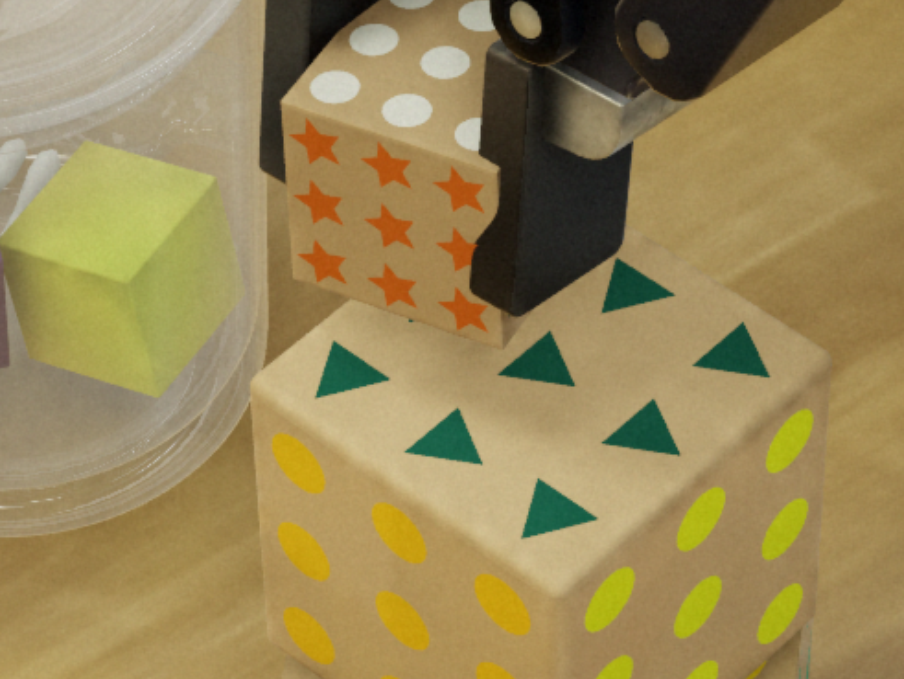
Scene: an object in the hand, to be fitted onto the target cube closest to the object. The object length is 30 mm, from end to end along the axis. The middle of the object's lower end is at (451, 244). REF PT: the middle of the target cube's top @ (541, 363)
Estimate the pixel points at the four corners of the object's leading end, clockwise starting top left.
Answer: (403, 139), (610, 207), (502, 354), (290, 281)

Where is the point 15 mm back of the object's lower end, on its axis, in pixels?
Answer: (448, 153)

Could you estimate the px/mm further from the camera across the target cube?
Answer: 5.8

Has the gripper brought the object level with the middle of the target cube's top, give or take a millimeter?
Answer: No

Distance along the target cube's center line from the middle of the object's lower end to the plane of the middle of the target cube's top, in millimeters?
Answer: 21.7 mm

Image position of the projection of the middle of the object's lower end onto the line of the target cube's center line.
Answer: (541, 246)

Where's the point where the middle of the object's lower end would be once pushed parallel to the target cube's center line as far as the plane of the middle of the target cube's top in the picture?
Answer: (454, 361)

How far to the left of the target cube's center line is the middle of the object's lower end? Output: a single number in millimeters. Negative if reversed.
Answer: 11.2

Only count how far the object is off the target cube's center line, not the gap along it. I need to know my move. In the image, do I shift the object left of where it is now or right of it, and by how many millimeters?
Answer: Right of it, 11.2 mm

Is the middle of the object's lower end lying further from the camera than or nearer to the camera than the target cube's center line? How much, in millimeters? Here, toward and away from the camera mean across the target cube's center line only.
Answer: 0.6 mm further

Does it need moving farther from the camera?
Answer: No.

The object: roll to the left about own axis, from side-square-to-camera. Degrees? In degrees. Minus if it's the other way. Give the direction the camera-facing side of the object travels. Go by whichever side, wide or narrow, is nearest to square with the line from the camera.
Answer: 29

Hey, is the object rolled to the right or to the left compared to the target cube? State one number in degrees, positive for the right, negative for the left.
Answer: 15

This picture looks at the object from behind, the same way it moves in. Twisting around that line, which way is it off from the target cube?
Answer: Counterclockwise.

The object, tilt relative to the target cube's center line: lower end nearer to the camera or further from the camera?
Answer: Nearer

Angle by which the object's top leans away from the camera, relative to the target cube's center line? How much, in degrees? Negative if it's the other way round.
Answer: 4

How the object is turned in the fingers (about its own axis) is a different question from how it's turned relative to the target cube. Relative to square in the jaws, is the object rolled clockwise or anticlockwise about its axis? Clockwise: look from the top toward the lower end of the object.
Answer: Anticlockwise
